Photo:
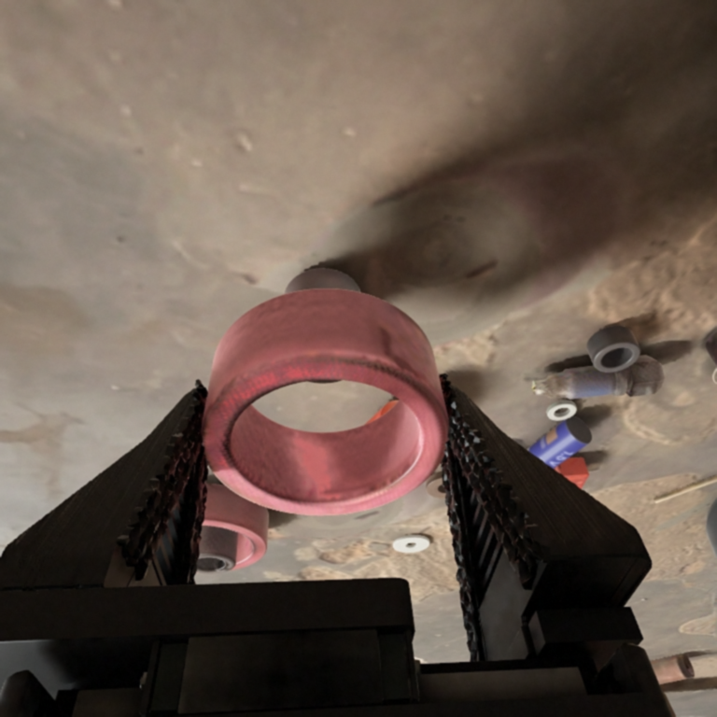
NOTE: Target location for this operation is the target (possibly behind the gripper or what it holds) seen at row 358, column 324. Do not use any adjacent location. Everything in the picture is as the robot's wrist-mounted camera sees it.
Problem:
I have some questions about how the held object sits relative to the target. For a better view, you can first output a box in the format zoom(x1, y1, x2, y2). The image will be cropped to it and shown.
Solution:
zoom(130, 200, 450, 520)
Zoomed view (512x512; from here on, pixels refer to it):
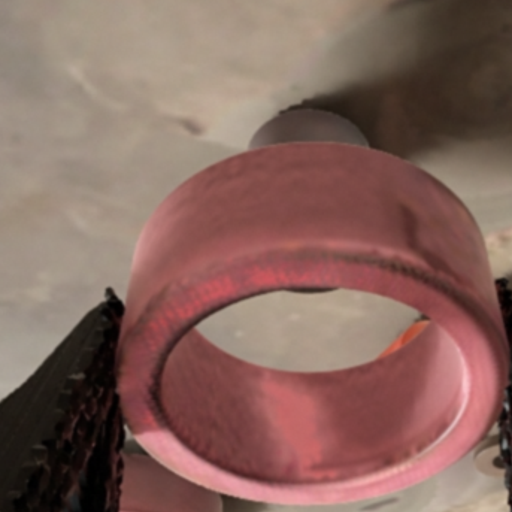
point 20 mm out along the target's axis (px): x=312, y=332
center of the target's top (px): x=310, y=253

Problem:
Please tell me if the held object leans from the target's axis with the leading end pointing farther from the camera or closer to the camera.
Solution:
farther
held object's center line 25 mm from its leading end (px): x=315, y=380
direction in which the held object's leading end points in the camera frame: [-0.06, -0.68, 0.73]

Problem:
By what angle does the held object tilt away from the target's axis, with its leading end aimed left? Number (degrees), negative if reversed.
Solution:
0
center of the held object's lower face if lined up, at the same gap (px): x=311, y=282
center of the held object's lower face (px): x=312, y=282
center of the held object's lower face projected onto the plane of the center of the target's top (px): x=311, y=253
